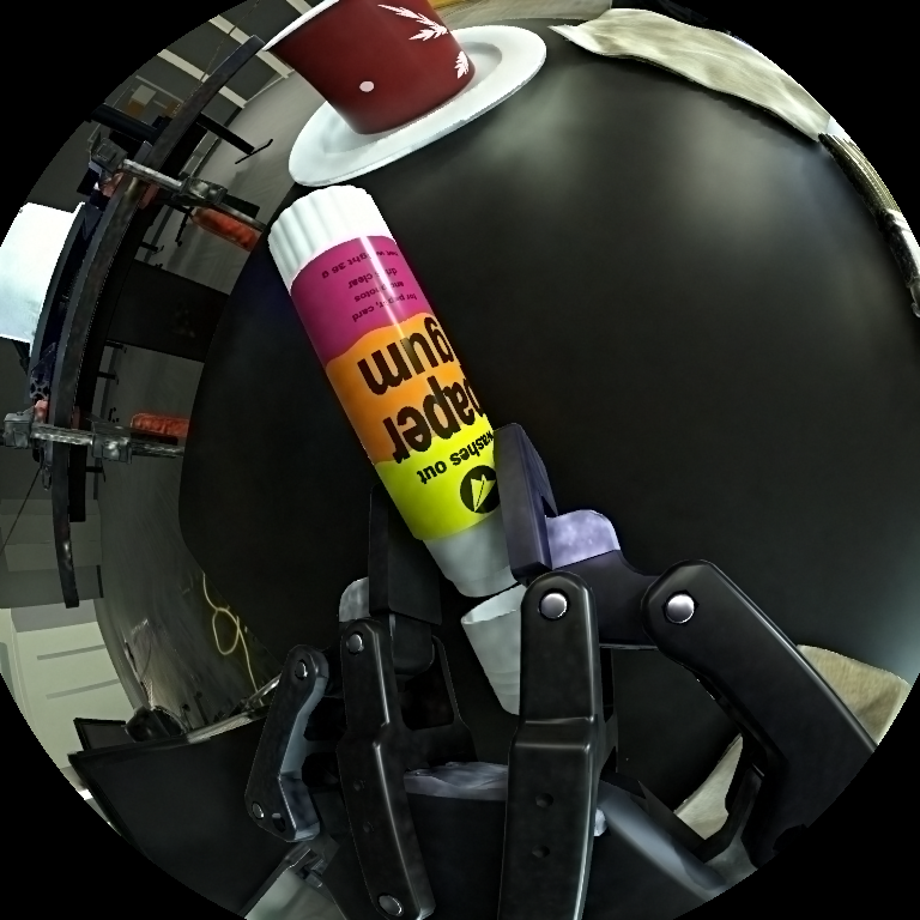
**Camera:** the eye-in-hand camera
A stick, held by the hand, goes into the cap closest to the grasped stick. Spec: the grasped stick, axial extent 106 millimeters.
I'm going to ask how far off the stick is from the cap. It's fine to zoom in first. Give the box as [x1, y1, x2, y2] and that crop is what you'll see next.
[210, 240, 680, 710]
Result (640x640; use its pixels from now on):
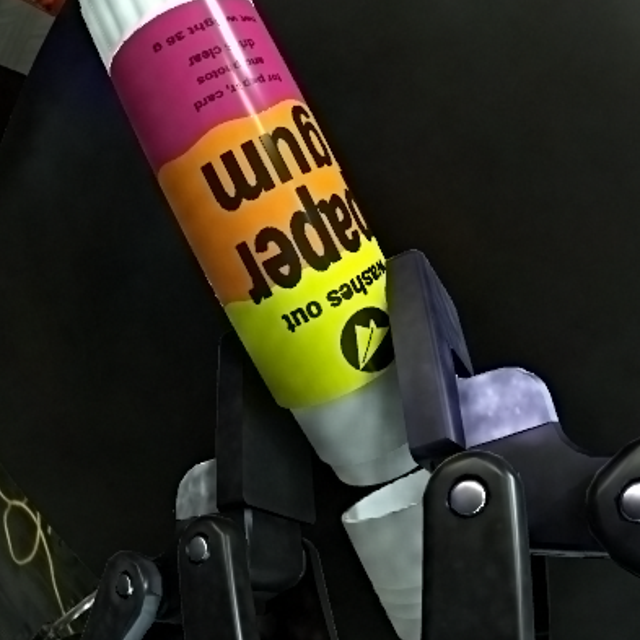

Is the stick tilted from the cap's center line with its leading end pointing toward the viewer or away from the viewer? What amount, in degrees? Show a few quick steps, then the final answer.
If it were straight, the stick would be seen about 84° from end-on
It's seen about 61° from end-on
Its tail end leans 84 - 61 = 23° toward the viewer, so its leading end points away from the viewer
Answer: away, 23°
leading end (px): [390, 447]
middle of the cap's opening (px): [408, 488]
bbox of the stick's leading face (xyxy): [336, 411, 447, 488]
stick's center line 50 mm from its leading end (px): [272, 221]
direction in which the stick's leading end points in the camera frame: [0.45, 0.88, 0.18]
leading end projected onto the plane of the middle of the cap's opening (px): [409, 488]
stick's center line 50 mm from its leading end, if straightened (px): [295, 232]
